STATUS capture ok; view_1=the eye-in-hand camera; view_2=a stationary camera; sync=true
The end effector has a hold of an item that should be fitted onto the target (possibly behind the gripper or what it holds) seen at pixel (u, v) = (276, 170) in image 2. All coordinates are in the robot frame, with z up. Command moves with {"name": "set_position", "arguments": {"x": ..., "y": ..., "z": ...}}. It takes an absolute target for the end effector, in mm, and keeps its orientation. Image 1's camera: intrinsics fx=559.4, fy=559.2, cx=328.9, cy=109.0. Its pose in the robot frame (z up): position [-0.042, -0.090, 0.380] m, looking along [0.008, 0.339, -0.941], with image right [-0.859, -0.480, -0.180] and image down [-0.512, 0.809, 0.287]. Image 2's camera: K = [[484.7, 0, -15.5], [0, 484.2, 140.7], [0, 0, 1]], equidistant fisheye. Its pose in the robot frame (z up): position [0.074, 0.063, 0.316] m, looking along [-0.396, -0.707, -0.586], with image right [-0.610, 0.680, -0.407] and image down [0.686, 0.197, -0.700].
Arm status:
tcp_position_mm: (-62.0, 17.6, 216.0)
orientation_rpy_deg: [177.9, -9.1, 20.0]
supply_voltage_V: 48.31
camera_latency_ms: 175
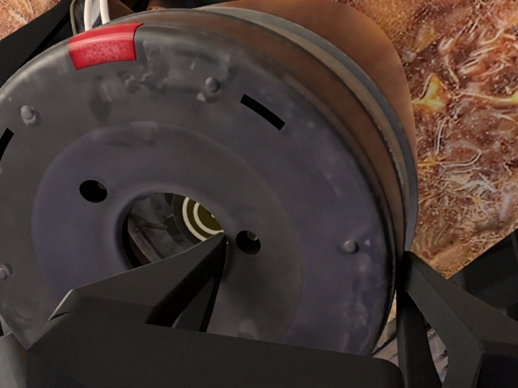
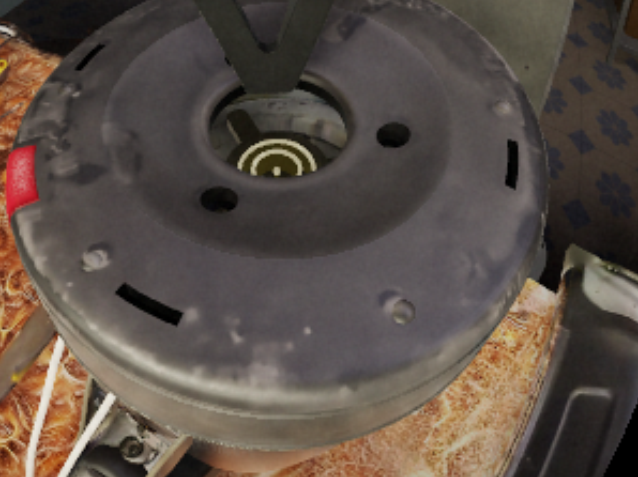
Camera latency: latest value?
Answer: 175 ms
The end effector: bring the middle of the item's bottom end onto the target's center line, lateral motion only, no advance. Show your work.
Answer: Now at (-62.0, 17.6, 216.0)
Move by (-4.4, -1.8, 0.0)
x: -62.0 - 4.4 = -66.4
y: 17.6 - 1.8 = 15.8
z: 216.0 + 0.0 = 216.0
Answer: {"name": "set_position", "arguments": {"x": -66.4, "y": 15.8, "z": 216.0}}
